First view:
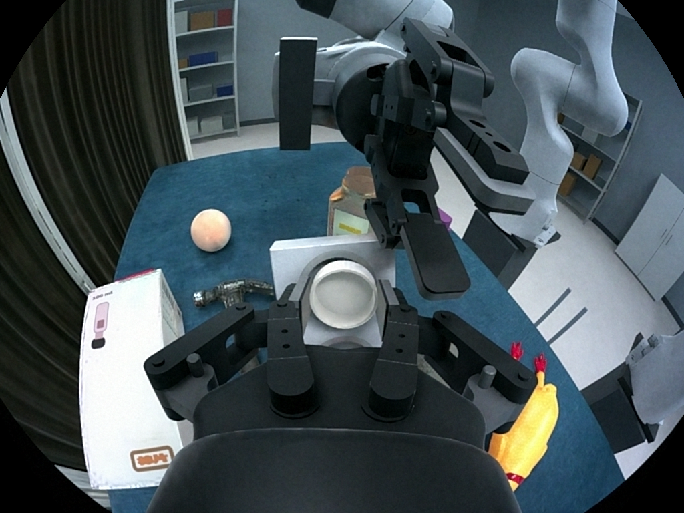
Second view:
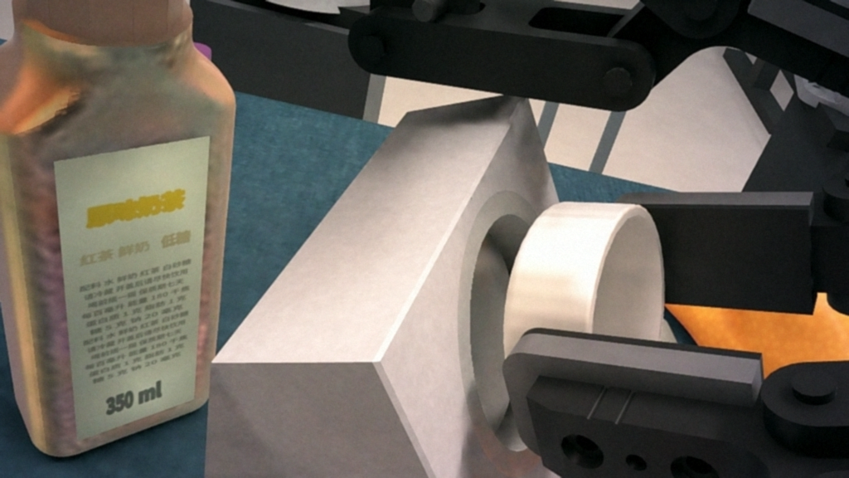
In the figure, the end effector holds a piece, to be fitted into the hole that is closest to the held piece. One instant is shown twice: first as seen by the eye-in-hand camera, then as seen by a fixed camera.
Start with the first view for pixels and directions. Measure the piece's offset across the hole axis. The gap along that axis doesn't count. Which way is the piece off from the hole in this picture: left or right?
right

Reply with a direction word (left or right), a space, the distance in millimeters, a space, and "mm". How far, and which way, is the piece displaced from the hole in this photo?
right 4 mm

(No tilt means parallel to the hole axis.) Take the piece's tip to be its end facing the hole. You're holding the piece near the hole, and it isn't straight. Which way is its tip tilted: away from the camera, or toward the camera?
toward

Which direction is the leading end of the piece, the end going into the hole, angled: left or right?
right

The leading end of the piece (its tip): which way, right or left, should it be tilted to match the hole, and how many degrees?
Left, 10°

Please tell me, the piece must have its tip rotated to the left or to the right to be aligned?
To the left.

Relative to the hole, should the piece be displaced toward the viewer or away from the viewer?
Away from the viewer

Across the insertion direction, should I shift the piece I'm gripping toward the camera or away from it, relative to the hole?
I should shift it away from the camera.
